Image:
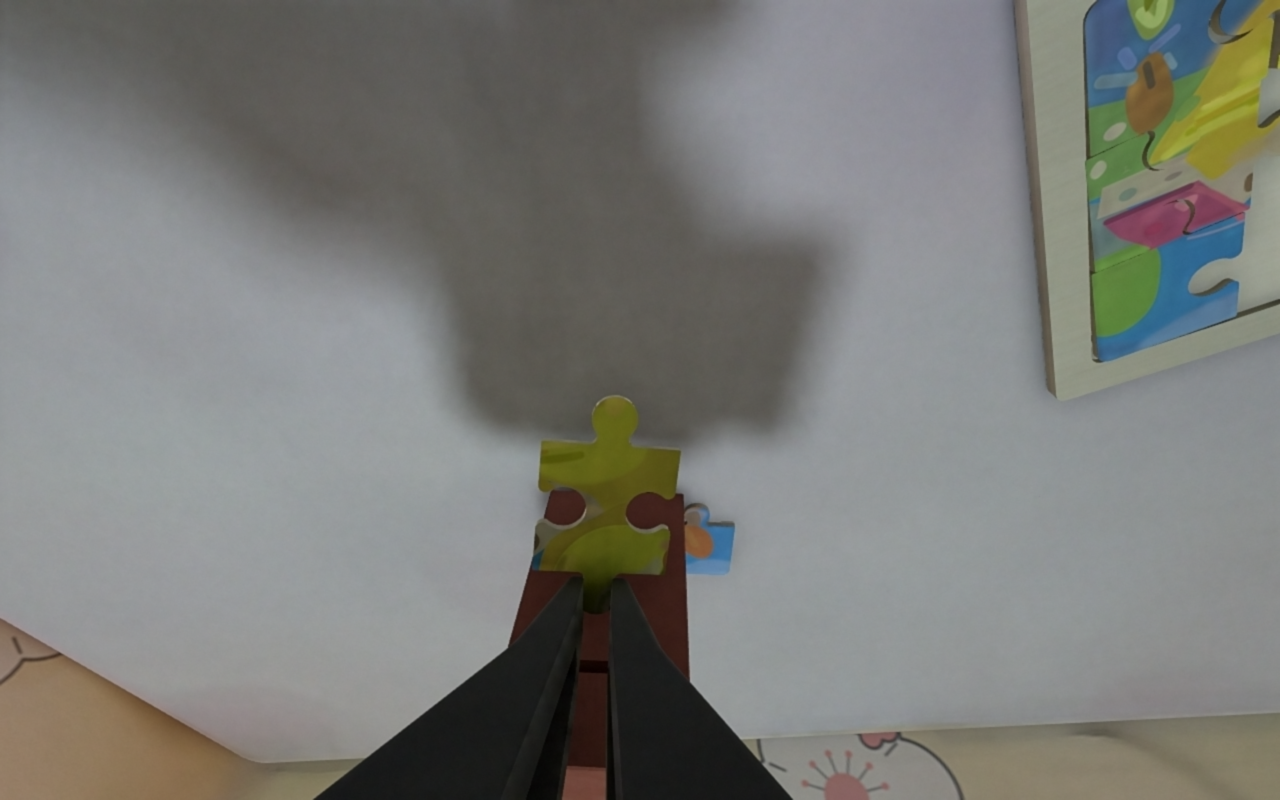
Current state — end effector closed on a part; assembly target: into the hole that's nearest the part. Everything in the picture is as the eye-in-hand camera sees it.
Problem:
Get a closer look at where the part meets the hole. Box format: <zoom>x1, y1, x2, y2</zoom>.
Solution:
<zoom>370, 280, 890, 800</zoom>
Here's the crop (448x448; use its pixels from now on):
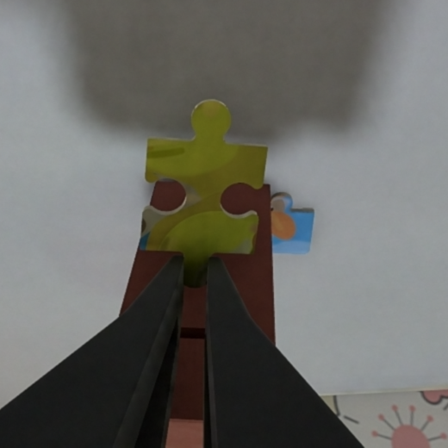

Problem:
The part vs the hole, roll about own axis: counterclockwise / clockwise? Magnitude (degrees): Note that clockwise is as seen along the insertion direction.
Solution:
8° counterclockwise

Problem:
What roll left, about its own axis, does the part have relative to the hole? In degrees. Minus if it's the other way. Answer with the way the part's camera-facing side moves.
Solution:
-8

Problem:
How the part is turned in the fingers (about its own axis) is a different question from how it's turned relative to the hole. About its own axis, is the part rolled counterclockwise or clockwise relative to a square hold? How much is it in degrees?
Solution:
5° counterclockwise

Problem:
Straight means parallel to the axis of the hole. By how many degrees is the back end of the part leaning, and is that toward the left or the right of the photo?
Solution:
11°, toward the right.

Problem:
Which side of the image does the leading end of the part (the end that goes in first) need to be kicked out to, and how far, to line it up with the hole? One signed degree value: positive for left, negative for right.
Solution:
-11°

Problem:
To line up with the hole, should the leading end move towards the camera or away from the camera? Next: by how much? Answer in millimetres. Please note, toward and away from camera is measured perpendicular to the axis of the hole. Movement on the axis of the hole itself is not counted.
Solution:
1.8 mm away

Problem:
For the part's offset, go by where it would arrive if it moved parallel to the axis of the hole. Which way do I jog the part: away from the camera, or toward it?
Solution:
away

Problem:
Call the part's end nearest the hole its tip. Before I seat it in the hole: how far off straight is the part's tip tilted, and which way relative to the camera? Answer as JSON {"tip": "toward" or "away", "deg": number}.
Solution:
{"tip": "toward", "deg": 22}

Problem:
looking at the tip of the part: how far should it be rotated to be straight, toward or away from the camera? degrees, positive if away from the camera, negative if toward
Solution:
+22°
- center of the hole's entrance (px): (199, 333)
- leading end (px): (194, 285)
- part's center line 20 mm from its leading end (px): (201, 215)
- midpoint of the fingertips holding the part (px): (196, 274)
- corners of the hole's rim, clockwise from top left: (150, 325), (249, 330), (249, 341), (148, 336)
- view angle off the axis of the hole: 27°
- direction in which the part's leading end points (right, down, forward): [-0.11, 0.98, 0.19]
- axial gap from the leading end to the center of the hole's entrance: 27.9 mm
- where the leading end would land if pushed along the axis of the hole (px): (200, 339)
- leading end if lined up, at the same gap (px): (192, 279)
